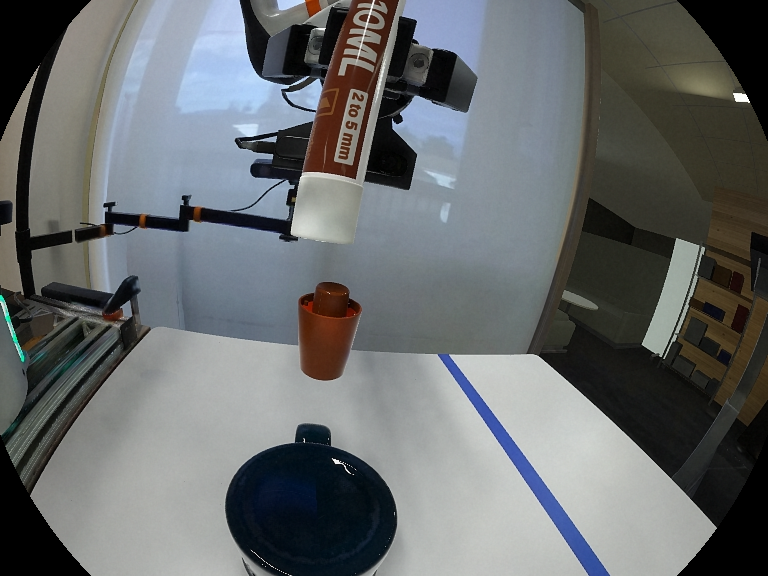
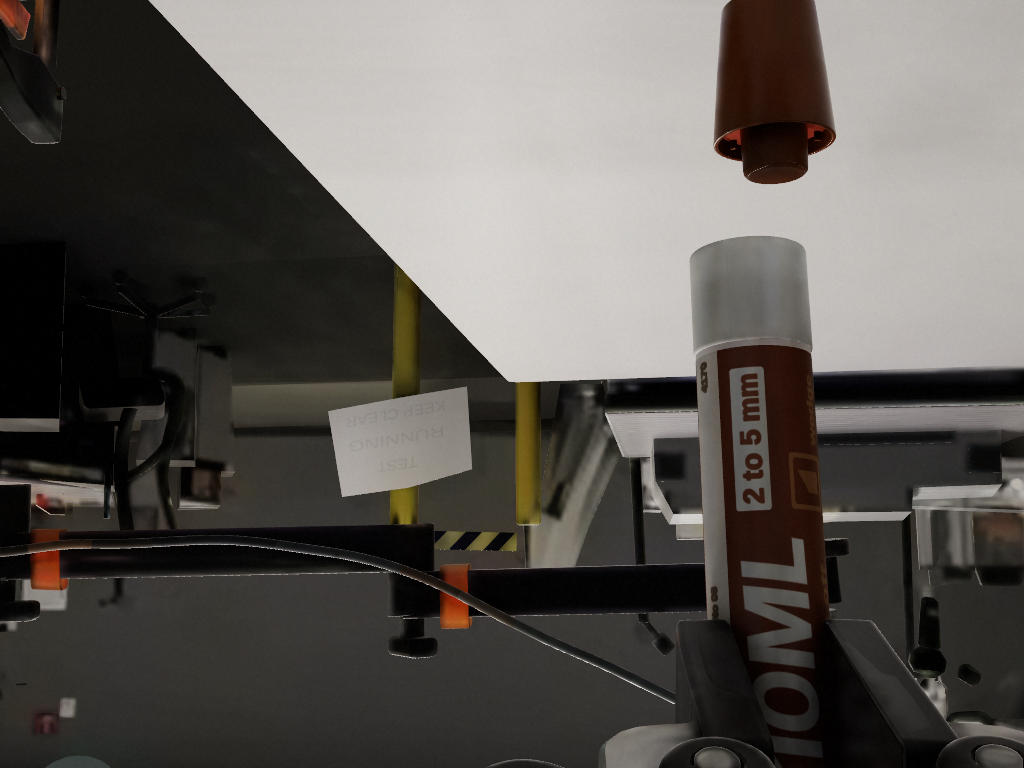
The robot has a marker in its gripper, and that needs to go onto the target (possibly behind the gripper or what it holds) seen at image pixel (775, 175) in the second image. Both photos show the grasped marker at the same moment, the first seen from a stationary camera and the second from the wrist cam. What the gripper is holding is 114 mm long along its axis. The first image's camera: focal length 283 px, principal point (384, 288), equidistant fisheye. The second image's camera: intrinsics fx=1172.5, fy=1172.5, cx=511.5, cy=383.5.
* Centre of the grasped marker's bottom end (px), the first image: (321, 238)
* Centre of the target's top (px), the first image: (332, 286)
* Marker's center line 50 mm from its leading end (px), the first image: (356, 75)
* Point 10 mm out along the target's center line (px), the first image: (338, 253)
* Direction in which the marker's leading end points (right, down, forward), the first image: [-0.18, 0.96, 0.21]
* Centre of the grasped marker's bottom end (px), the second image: (747, 255)
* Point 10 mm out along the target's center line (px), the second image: (778, 237)
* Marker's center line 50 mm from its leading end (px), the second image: (765, 580)
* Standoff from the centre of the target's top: 13 mm
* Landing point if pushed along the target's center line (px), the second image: (743, 174)
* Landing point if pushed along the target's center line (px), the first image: (315, 283)

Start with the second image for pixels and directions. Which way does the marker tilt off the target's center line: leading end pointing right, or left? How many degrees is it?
Left, 0.8°

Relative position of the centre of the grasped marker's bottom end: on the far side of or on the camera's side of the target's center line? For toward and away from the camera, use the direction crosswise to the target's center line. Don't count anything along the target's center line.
Camera's side

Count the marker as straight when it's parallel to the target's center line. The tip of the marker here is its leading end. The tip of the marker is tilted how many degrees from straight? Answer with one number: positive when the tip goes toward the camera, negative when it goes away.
-5.2°

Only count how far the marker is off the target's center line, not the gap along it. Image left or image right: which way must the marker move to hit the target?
Image right

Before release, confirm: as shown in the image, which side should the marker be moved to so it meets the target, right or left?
Right

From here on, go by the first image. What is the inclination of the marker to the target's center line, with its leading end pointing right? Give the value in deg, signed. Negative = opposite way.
-0.1

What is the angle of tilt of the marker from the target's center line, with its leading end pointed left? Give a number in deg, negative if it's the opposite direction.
0.1

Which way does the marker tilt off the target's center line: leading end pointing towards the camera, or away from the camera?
Towards
